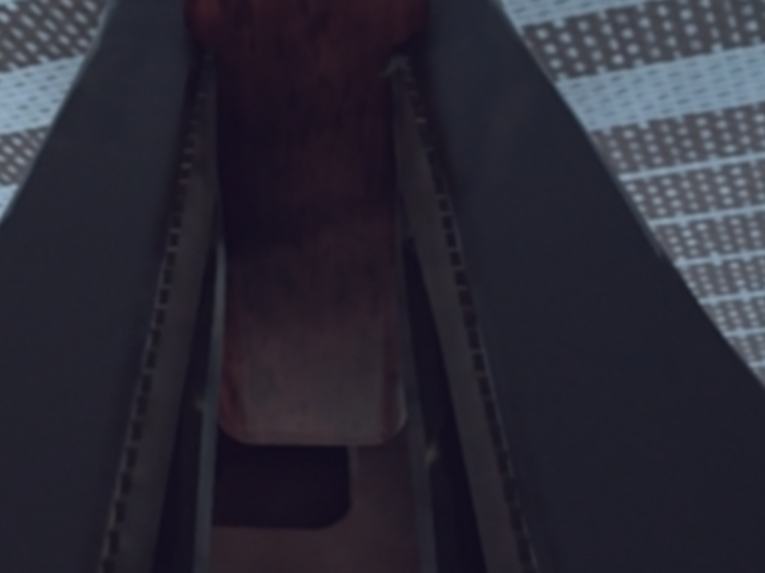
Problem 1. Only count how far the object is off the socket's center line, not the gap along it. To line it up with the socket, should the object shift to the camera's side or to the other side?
the other side

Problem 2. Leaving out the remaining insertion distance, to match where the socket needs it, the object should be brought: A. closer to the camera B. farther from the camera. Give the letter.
B

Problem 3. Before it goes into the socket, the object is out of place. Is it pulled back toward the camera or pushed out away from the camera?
Pulled back

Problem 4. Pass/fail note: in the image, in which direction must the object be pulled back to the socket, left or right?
Left

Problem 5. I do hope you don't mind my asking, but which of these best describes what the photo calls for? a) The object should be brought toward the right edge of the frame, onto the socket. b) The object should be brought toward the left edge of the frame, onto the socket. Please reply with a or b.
b

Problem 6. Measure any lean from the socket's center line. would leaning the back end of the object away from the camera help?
no

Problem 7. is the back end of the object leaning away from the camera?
yes
